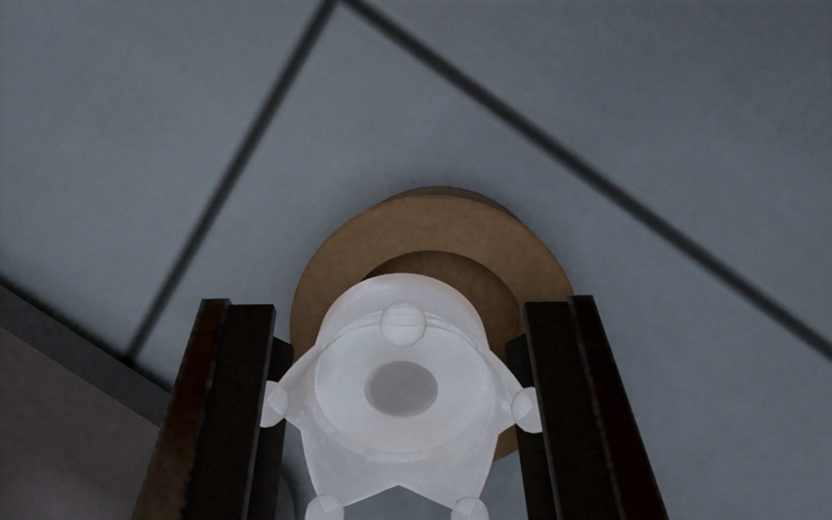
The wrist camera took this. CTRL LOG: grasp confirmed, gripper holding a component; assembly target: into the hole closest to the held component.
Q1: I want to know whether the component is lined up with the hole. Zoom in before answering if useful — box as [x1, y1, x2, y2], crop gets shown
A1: [210, 150, 580, 520]
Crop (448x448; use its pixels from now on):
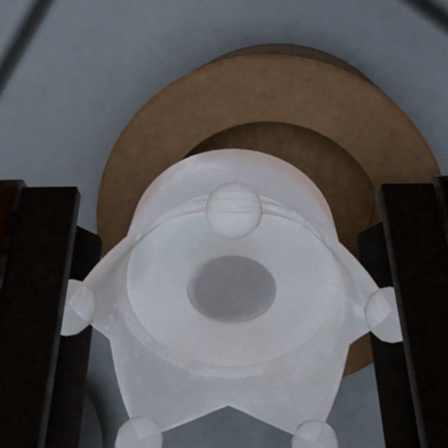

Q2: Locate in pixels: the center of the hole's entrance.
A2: (268, 233)

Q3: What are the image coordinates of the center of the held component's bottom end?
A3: (233, 239)

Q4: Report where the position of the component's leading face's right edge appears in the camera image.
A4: (331, 254)

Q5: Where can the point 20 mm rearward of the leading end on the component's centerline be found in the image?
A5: (231, 311)

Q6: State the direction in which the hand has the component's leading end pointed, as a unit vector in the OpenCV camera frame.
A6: [-0.01, -0.40, 0.92]

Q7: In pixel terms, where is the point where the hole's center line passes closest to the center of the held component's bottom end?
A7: (267, 243)

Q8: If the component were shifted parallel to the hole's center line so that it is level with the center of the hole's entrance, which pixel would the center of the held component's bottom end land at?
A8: (236, 230)

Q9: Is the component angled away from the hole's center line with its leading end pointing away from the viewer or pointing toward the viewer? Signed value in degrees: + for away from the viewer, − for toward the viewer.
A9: -11

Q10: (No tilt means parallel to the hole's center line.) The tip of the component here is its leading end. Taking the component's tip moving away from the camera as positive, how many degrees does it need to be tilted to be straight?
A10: 11°

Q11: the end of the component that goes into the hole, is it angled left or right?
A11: left

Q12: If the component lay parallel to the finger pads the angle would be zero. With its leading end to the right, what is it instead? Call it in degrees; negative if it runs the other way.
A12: +2
